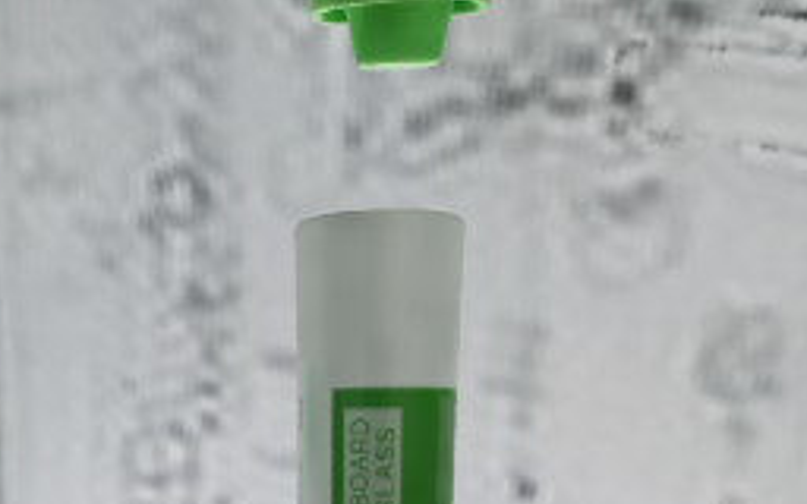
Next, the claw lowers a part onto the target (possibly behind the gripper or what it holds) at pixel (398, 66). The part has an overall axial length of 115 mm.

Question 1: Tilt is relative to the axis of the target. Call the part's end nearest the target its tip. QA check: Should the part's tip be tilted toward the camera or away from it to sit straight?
The tip should be tilted 9° toward the camera.
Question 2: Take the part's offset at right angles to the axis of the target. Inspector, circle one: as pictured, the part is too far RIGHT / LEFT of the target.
Left
